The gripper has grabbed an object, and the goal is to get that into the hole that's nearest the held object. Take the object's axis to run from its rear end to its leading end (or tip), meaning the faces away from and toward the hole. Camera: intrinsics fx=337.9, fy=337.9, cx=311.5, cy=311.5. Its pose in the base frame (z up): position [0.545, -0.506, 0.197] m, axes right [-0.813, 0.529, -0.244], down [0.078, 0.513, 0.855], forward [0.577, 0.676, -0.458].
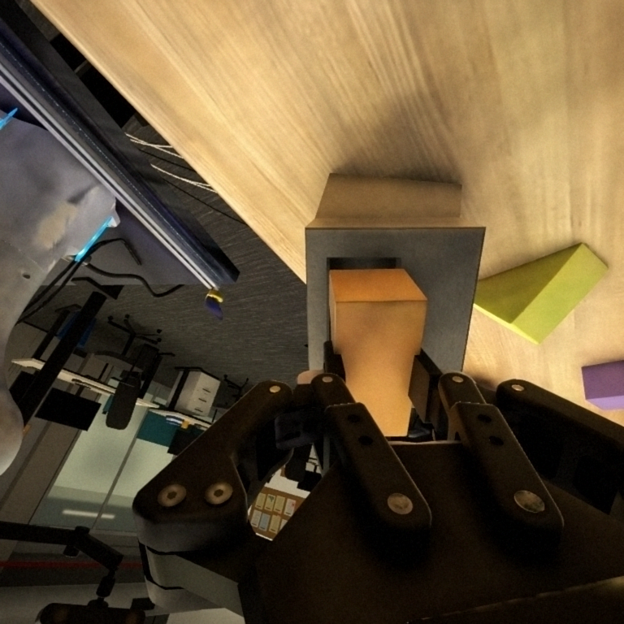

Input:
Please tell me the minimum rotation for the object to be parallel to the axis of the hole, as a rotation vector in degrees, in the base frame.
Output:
[7, 3, 6]
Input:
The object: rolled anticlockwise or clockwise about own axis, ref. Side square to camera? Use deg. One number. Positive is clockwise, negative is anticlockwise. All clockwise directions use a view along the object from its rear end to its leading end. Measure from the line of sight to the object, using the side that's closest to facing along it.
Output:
+17
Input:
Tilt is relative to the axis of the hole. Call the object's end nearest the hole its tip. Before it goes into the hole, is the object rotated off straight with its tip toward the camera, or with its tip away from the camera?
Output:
It's rotated with its tip toward the camera.
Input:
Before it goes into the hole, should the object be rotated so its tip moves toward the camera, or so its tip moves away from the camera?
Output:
It should be rotated so its tip moves away from the camera.
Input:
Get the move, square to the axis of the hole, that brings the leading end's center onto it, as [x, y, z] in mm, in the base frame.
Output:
[0.0, -1.8, -1.2]
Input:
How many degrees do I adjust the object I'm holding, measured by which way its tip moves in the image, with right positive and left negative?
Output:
7°
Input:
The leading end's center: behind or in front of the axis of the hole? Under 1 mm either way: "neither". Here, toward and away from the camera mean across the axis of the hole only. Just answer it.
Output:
behind
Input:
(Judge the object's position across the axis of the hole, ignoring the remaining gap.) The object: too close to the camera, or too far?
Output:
Too far
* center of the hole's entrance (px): (360, 324)
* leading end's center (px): (362, 333)
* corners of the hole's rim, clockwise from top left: (325, 256), (401, 257), (391, 384), (326, 381)
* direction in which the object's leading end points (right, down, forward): [-0.02, -0.45, 0.89]
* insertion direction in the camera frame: [0.12, -0.36, 0.92]
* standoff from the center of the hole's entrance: 7 mm
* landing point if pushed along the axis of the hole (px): (361, 328)
